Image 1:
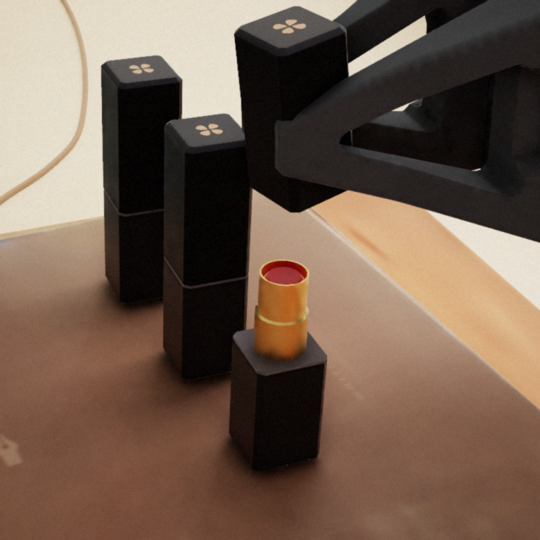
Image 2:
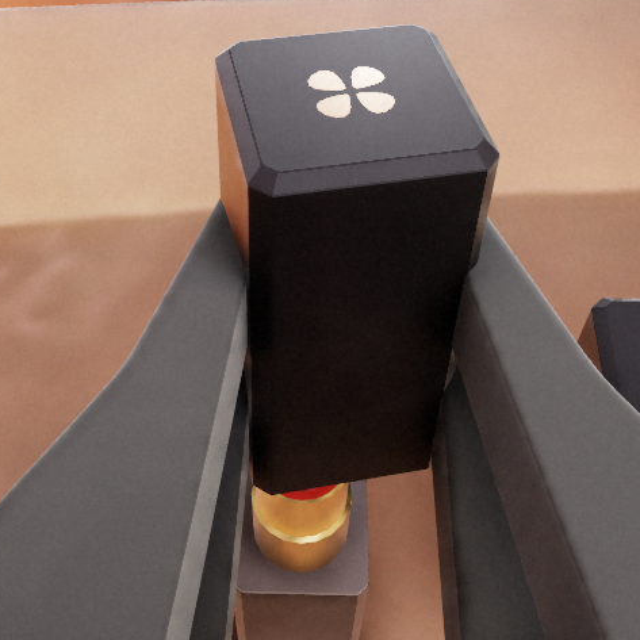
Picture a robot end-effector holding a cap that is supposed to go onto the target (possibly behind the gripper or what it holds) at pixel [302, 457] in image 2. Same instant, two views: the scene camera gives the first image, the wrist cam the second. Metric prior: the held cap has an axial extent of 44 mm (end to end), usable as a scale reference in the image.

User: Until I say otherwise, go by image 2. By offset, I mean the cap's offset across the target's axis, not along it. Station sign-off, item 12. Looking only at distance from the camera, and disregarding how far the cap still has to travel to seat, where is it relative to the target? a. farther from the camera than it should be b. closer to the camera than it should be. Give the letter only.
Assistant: b

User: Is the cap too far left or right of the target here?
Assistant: right

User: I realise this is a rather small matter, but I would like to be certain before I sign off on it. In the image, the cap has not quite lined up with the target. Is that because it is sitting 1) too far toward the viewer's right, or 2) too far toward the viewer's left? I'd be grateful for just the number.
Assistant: 1

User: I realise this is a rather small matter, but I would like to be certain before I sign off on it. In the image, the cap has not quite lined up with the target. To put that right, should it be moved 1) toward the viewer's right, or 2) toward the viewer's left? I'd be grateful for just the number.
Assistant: 2

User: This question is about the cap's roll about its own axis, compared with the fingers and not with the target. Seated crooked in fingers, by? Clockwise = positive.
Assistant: -13°

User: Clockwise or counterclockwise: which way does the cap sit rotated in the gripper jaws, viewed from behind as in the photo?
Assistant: Counterclockwise

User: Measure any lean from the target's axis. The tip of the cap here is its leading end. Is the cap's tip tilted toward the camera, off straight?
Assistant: Yes.
